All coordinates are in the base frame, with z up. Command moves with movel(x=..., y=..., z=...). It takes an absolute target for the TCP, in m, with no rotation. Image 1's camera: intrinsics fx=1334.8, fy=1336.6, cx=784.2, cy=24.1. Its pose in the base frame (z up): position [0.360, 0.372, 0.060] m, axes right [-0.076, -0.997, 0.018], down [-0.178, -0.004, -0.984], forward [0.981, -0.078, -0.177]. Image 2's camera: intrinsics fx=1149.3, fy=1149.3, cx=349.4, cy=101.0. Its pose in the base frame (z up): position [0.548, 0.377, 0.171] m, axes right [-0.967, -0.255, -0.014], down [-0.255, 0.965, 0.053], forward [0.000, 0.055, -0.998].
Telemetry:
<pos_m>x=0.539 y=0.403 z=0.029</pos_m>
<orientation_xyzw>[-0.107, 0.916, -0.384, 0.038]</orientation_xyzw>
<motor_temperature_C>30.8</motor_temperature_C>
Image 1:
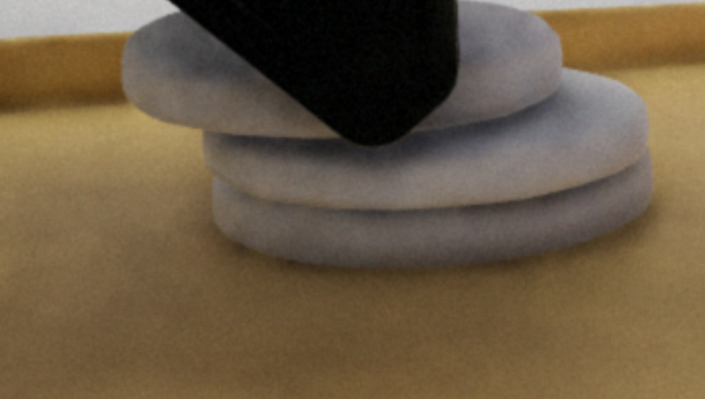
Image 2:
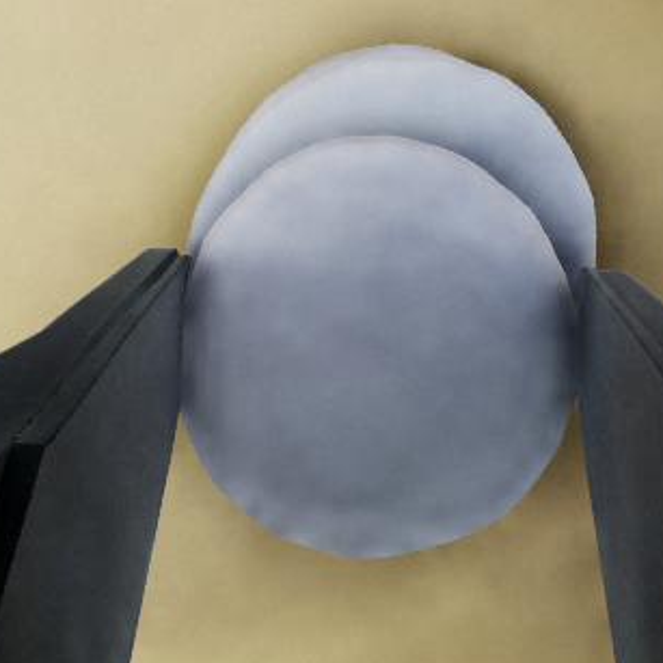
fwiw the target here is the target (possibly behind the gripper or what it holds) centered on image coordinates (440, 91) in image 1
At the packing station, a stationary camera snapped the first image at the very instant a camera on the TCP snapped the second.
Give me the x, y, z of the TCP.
x=0.539 y=0.403 z=0.029

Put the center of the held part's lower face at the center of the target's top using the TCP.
movel(x=0.540, y=0.392, z=0.028)

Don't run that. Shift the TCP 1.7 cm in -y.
movel(x=0.539, y=0.386, z=0.029)
